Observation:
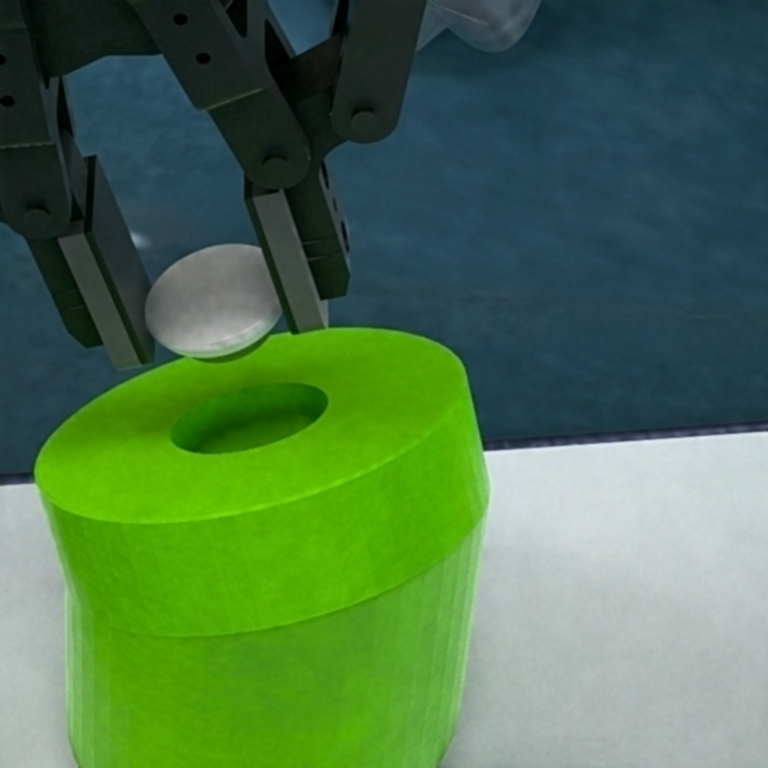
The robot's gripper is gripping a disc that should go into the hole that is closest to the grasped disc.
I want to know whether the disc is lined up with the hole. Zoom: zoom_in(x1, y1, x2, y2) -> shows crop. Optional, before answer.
zoom_in(110, 200, 380, 470)
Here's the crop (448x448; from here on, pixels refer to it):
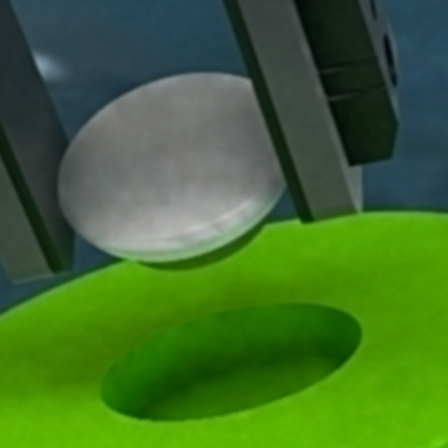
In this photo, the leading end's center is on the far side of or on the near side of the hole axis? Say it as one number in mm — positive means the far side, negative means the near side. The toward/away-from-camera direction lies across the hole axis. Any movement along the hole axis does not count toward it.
-0.5
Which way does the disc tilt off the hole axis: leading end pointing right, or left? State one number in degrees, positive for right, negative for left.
5.4
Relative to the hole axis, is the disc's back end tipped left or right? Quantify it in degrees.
left, 5.4°
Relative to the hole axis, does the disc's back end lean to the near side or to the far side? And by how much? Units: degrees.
near side, 21.6°
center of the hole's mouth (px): (230, 360)
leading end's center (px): (195, 211)
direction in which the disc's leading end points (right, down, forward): [0.24, 0.68, 0.69]
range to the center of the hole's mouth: 57.3 cm
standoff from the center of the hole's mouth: 19.5 mm
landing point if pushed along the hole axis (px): (233, 361)
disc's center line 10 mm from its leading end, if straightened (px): (175, 132)
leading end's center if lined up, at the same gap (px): (192, 210)
